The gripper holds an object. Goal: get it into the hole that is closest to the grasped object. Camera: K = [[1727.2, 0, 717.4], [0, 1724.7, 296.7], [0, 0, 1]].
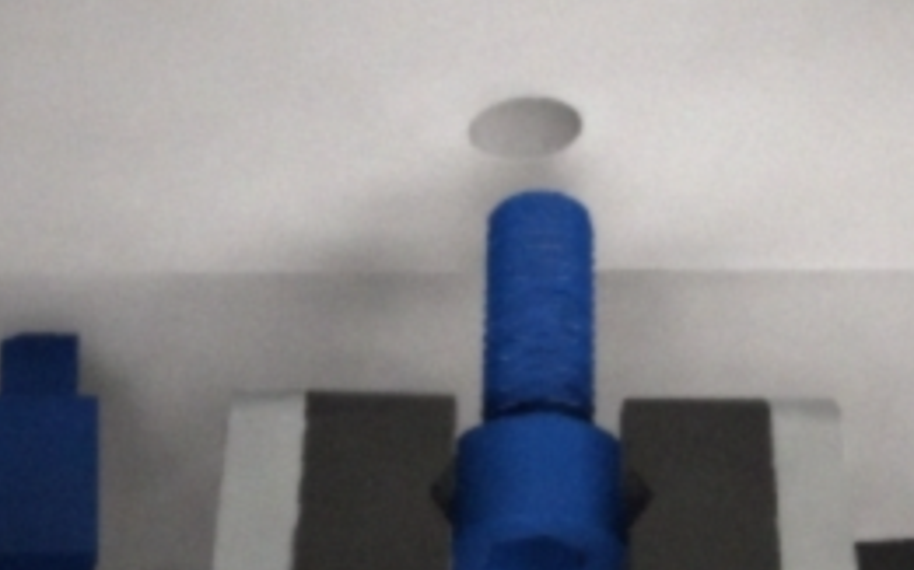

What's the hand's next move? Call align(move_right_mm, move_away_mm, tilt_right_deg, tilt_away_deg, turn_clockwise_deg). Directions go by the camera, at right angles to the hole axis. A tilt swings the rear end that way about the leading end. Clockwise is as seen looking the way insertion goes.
align(-0.3, 3.0, 7, 6, 0)
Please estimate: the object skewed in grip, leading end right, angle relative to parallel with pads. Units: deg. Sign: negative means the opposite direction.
0
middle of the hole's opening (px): [525, 131]
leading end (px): [540, 222]
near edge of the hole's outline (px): [521, 99]
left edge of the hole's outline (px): [469, 138]
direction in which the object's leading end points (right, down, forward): [-0.05, -0.83, 0.56]
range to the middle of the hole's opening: 14.0 cm
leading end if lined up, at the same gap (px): [539, 242]
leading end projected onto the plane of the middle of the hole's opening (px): [526, 110]
